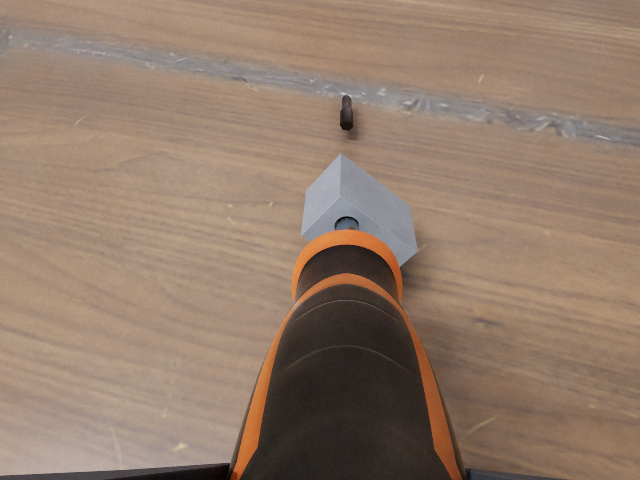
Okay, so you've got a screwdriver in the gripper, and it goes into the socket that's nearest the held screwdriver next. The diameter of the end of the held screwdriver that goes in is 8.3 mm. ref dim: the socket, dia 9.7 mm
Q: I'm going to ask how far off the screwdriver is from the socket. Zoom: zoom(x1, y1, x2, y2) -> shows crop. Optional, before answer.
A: zoom(280, 200, 390, 310)
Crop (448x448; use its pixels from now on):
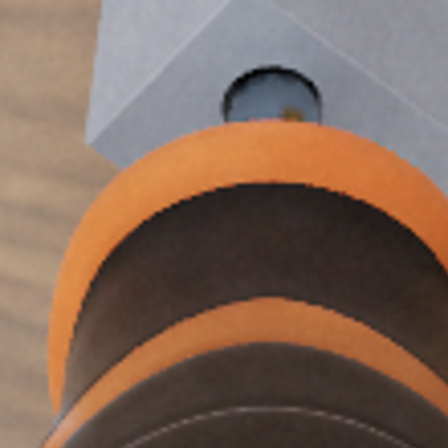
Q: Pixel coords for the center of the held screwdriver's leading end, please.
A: (273, 113)
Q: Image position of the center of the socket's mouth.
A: (272, 108)
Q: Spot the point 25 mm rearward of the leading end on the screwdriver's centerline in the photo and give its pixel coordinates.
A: (273, 206)
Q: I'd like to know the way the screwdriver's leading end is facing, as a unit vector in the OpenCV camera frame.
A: [0.05, -0.33, 0.94]
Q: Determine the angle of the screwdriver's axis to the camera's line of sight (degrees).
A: 18
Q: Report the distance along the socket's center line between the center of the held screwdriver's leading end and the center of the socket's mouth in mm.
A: 1 mm
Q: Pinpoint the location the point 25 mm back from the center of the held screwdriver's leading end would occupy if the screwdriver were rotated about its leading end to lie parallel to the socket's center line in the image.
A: (273, 278)
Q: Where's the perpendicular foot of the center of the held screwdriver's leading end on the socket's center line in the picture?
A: (272, 115)
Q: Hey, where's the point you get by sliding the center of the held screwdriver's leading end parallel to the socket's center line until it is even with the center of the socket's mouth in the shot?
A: (273, 107)
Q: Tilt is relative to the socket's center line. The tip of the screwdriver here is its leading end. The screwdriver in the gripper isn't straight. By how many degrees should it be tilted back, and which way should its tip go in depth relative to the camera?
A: 16°, tip toward the camera
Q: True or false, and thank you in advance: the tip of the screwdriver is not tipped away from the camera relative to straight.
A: False
